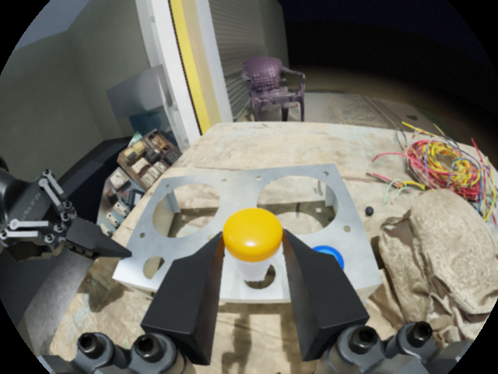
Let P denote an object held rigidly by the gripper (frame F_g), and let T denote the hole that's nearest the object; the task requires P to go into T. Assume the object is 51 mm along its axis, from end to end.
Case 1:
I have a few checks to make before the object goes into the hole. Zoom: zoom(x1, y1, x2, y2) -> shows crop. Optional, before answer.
zoom(220, 210, 320, 310)
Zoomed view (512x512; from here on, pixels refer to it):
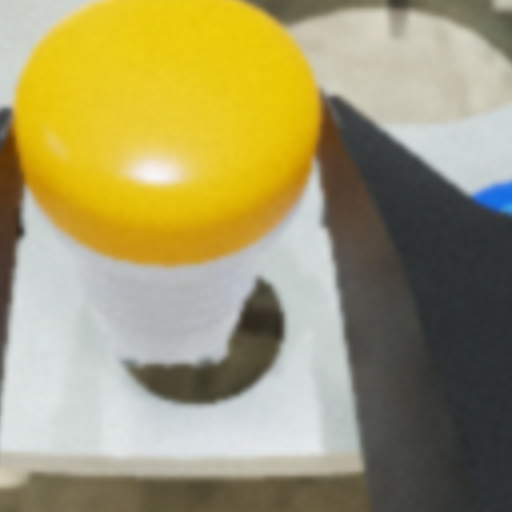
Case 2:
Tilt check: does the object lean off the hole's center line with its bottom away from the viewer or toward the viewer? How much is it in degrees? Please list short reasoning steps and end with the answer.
If it were straight, the object would be seen about 24° from end-on
It's seen about 26° from end-on
Its rear end leans 26 - 24 = 2° away from the viewer, so its bottom points toward the viewer
So: Toward, 2 deg
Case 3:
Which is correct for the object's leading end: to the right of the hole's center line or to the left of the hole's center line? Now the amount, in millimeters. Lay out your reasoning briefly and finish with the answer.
Bottom at (167, 329), hole at (199, 327)
Gap along the axis ≈ 2.2 mm
Pushed straight in, it lands at (169, 335)
Its miss has a component of 31.9 px to the left
Scale that way ≈ 7.89 px/mm
Offset = 31.9 / 7.89 = 4.0 mm
So: Left, 4.0 mm
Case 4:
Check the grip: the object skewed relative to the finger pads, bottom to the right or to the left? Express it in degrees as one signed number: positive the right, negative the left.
0
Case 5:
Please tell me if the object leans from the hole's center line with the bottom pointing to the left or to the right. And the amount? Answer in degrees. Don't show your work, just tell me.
Left, 8 deg
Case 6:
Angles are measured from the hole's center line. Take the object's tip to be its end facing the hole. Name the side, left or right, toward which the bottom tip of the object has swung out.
left
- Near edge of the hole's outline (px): (223, 401)
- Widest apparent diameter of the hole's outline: 169 px
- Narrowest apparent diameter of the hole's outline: 150 px
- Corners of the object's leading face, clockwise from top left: (112, 291), (220, 289), (224, 368), (111, 370)
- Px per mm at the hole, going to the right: 7.9
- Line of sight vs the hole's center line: 23 deg
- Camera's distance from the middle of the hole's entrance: 12.7 cm
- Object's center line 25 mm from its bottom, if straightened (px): (136, 238)
